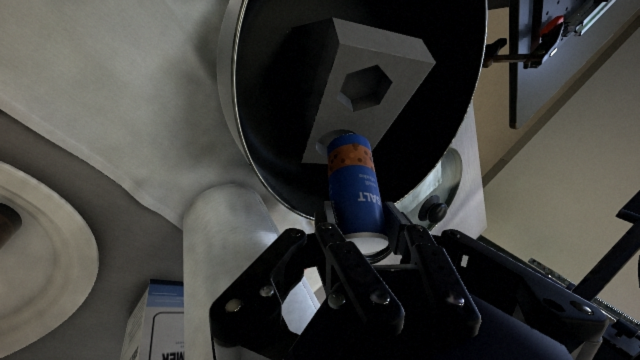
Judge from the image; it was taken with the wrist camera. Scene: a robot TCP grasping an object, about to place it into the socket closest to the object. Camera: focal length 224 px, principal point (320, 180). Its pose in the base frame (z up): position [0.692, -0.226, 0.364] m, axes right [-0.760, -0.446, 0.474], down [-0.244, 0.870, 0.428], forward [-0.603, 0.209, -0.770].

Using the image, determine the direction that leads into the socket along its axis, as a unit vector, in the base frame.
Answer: [0.00, -0.59, -0.80]

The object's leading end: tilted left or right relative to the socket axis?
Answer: Right

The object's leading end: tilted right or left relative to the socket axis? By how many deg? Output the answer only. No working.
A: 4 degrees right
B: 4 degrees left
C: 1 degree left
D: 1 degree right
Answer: A

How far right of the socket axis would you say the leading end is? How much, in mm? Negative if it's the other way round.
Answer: 9.2

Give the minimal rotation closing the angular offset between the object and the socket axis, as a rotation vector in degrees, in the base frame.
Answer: [1, -5, 4]

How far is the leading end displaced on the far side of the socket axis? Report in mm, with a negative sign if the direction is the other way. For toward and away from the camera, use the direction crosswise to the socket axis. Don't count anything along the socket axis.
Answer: -18.4

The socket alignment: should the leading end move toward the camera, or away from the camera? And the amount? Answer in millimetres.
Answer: Away, 18.4 mm

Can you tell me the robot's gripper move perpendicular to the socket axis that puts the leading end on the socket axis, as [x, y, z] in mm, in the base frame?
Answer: [-9.0, 14.9, -11.0]

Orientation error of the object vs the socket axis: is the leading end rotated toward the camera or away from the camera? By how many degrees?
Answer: Away, 5 degrees

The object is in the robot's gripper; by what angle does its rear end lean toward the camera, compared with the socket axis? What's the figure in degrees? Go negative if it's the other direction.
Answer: 5
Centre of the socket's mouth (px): (337, 144)
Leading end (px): (348, 148)
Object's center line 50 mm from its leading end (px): (354, 196)
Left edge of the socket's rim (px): (316, 149)
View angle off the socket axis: 52 degrees
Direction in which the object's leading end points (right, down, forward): [-0.02, -0.83, 0.55]
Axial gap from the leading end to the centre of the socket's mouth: 21.6 mm
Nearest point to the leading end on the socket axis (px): (340, 161)
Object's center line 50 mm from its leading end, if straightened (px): (359, 198)
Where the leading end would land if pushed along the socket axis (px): (344, 130)
